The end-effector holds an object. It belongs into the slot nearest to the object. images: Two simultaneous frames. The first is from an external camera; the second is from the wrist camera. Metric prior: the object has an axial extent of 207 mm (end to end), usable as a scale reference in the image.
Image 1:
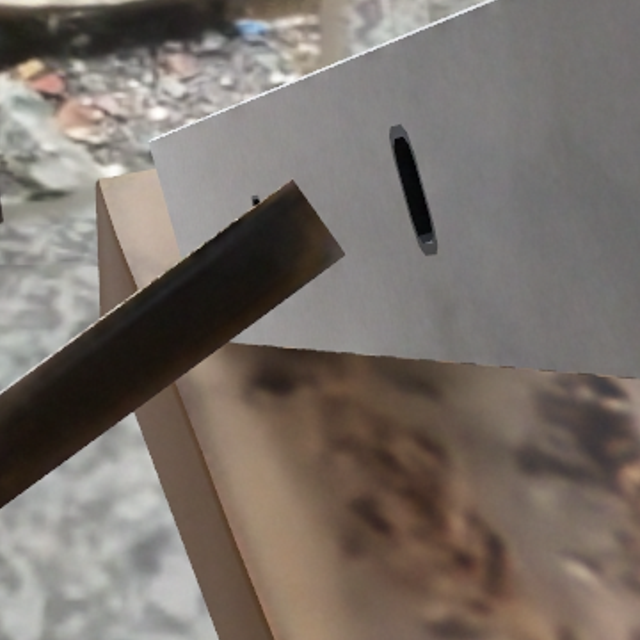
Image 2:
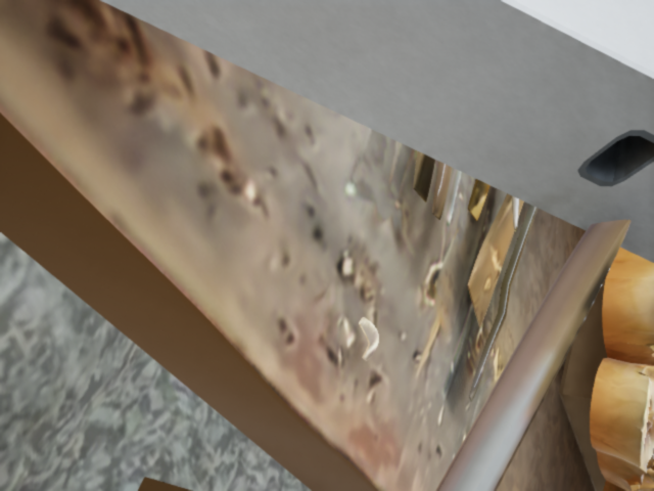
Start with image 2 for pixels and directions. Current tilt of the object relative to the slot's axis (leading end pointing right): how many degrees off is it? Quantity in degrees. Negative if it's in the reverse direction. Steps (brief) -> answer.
Leading end at (610, 222)
30 mm back along its center line: (492, 438)
If it were straight, that would be at (568, 459)
The difference has a component of 81.0 px left
At about 9.4 px/mm, that's 81.0 / 9.4 = 8.6 mm
Its rear end leans asin(8.6 / 30) = 17° that way, so its leading end points right
So: 17
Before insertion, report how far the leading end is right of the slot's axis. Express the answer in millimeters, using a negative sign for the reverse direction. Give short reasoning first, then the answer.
Leading end at (610, 222), slot at (620, 159)
Gap along the axis ≈ 9.8 mm
Pushed straight in, it lands at (621, 159)
Its miss has a component of 0.6 px right
Scale that way ≈ 8.3 px/mm
Offset = 0.6 / 8.3 = 0.1 mm
So: 0.1
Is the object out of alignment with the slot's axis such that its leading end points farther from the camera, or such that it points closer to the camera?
closer
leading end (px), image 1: (319, 217)
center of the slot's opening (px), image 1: (413, 190)
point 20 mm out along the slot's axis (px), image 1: (218, 247)
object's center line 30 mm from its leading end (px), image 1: (62, 404)
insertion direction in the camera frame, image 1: [0.94, -0.28, 0.20]
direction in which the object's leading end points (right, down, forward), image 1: [0.81, -0.59, 0.05]
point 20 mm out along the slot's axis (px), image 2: (596, 295)
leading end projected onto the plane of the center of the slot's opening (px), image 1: (413, 189)
